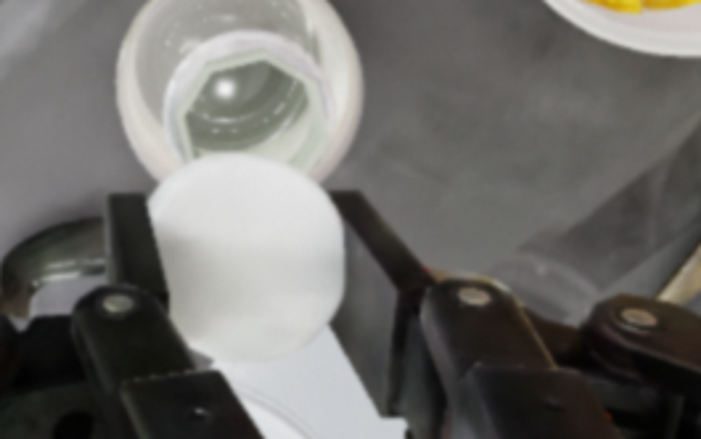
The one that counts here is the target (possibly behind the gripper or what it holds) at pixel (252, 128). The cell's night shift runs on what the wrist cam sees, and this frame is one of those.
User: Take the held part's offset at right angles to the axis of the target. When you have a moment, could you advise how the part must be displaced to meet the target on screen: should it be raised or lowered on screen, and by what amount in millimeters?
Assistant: Raised, 19.4 mm

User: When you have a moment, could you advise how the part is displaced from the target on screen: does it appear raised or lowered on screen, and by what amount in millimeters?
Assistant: Lowered, 19.4 mm

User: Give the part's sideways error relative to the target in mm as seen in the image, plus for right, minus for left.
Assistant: -4.0 mm

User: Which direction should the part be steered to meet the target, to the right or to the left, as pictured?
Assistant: It should be steered to the right.

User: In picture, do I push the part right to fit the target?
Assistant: Yes

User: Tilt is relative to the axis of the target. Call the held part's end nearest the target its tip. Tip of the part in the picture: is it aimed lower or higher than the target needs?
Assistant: lower

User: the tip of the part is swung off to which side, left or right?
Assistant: left
